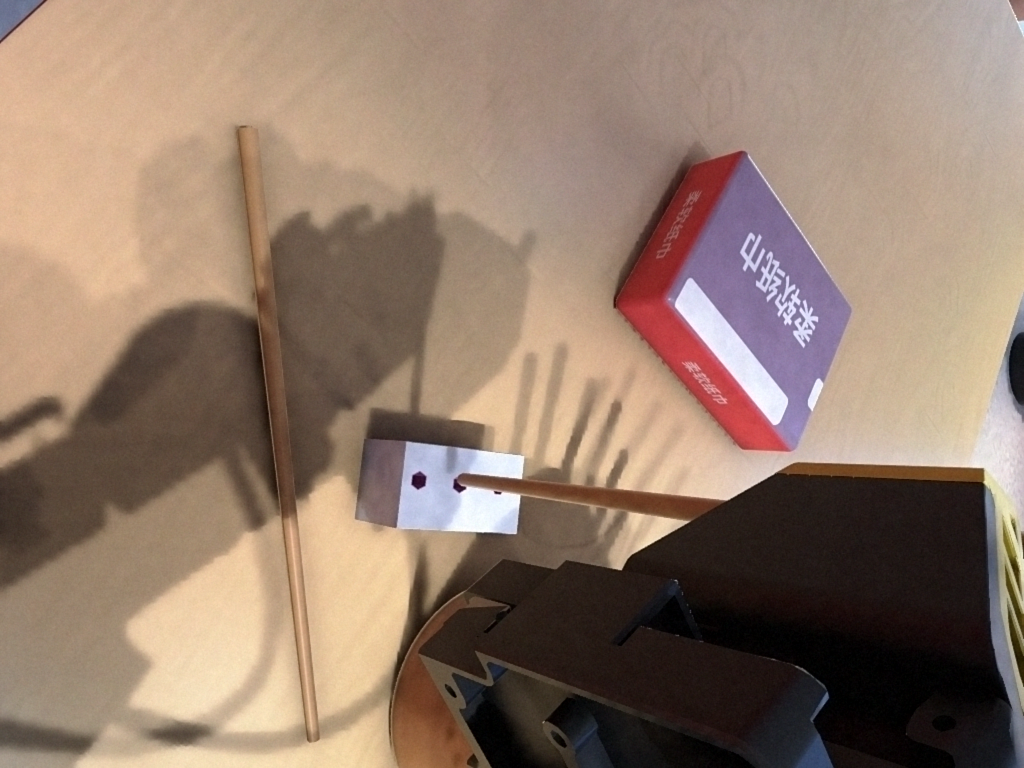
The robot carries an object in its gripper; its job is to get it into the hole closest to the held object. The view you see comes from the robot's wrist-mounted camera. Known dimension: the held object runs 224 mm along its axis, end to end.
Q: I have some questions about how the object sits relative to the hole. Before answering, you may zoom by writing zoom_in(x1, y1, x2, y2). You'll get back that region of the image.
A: zoom_in(410, 440, 510, 540)
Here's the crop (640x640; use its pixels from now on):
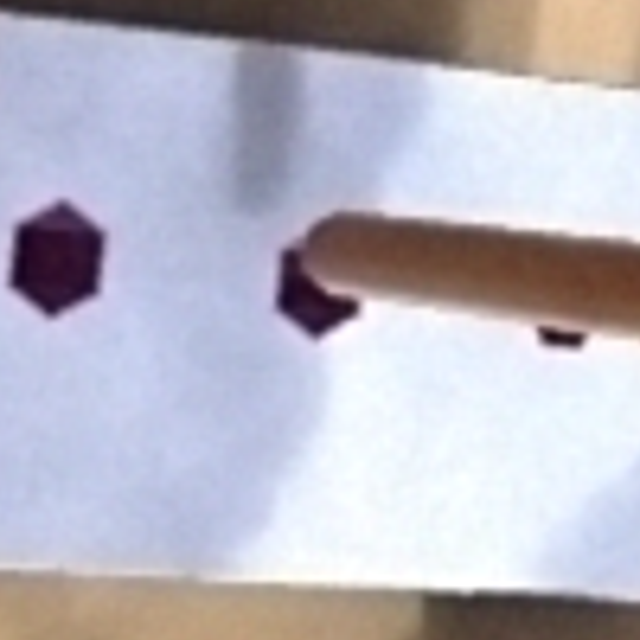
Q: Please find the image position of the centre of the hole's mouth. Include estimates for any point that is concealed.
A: [320, 282]
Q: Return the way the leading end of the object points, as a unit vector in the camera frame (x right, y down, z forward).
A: [-0.56, 0.03, 0.83]
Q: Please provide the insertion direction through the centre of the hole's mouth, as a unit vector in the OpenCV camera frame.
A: [-0.61, 0.02, 0.79]
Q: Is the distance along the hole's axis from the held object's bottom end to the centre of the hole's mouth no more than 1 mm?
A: no
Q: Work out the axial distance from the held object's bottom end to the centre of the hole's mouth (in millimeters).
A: 9
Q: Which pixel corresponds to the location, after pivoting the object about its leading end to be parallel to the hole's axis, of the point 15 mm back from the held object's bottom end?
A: [490, 269]
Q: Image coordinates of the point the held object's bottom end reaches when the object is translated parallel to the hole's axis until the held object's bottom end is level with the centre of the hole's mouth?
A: [243, 241]
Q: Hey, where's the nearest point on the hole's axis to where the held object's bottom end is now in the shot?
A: [413, 294]
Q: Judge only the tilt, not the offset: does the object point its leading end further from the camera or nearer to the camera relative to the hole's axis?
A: further
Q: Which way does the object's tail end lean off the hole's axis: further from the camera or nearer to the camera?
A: nearer
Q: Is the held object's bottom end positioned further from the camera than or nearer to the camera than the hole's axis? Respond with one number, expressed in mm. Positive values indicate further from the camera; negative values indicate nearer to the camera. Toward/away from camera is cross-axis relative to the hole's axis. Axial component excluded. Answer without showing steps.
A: -6
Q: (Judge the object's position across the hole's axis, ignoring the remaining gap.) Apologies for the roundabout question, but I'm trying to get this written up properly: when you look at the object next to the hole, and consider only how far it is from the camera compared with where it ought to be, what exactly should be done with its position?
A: Move it farther from the camera
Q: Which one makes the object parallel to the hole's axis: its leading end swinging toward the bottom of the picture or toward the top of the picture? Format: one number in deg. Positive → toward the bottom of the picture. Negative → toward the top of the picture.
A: 0
